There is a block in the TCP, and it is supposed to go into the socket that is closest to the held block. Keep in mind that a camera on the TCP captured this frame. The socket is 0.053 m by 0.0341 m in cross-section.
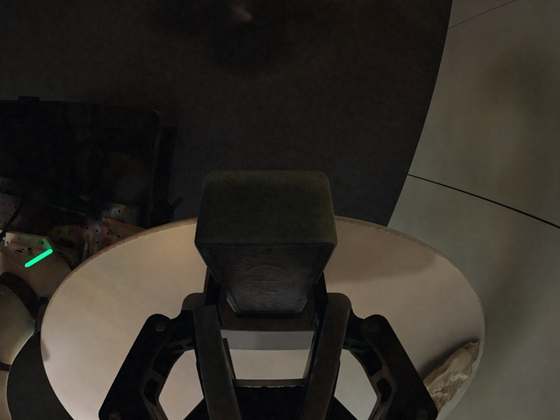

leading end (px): (267, 294)
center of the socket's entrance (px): (267, 299)
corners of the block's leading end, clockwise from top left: (238, 275), (296, 275), (298, 313), (237, 313)
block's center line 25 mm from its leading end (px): (267, 285)
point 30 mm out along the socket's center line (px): (270, 278)
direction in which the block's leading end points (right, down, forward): [-0.04, 0.53, 0.84]
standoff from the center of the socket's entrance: 8.2 mm
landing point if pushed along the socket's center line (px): (266, 299)
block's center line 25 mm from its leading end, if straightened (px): (270, 276)
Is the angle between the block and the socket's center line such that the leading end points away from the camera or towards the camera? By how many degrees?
18° away
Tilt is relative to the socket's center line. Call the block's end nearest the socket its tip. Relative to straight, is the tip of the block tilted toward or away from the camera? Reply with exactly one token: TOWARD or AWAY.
AWAY
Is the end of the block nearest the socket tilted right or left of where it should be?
right
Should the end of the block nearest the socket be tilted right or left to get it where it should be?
left
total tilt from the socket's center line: 18°
